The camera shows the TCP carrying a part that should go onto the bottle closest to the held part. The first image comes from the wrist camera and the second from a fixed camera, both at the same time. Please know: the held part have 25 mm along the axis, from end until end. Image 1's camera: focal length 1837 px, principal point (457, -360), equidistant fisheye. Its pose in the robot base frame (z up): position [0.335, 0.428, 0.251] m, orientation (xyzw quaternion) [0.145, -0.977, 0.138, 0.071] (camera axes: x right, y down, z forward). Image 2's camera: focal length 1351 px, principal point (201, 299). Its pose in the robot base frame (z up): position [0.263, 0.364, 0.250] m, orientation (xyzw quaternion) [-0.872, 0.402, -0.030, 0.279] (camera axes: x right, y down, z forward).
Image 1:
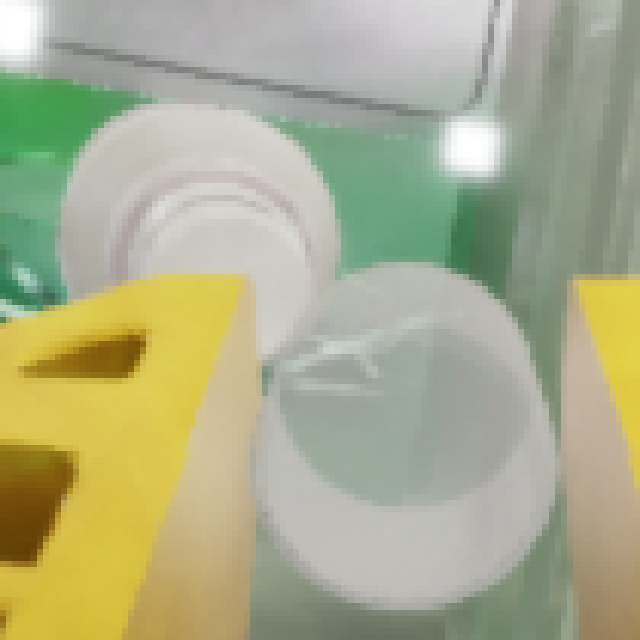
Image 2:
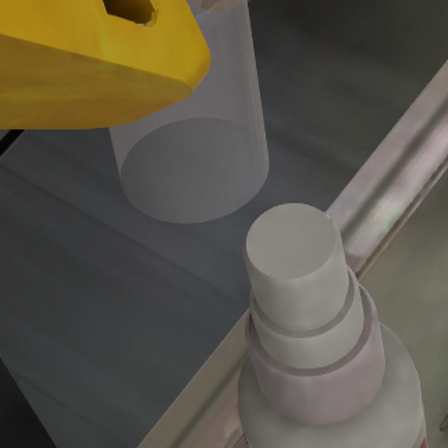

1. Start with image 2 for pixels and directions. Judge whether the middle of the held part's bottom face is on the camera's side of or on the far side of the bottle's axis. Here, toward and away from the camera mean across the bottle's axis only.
camera's side
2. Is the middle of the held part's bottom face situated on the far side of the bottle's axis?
no
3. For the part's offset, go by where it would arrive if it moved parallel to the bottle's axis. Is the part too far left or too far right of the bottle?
left
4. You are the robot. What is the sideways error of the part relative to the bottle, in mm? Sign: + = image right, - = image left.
-8.9 mm
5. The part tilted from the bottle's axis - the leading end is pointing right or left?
left
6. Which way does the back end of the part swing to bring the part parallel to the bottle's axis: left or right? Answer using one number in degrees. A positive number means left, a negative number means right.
+4
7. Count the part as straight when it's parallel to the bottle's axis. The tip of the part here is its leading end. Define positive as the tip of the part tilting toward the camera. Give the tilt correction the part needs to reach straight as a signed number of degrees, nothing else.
-8
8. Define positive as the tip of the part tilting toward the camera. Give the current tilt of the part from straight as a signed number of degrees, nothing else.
8
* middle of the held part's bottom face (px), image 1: (406, 386)
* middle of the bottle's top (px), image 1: (231, 290)
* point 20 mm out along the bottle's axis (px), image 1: (249, 320)
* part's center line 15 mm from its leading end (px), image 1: (404, 434)
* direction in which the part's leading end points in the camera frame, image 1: [-0.02, 0.22, 0.97]
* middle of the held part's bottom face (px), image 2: (194, 168)
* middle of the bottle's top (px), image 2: (290, 239)
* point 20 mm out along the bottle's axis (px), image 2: (270, 144)
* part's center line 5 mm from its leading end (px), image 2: (188, 135)
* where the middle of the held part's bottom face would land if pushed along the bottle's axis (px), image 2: (230, 290)
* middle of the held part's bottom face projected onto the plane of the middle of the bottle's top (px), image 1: (355, 338)
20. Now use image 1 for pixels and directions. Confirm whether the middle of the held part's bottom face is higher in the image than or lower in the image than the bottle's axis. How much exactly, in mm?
3.7 mm lower
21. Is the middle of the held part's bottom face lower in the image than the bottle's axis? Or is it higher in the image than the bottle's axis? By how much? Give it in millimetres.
3.7 mm lower
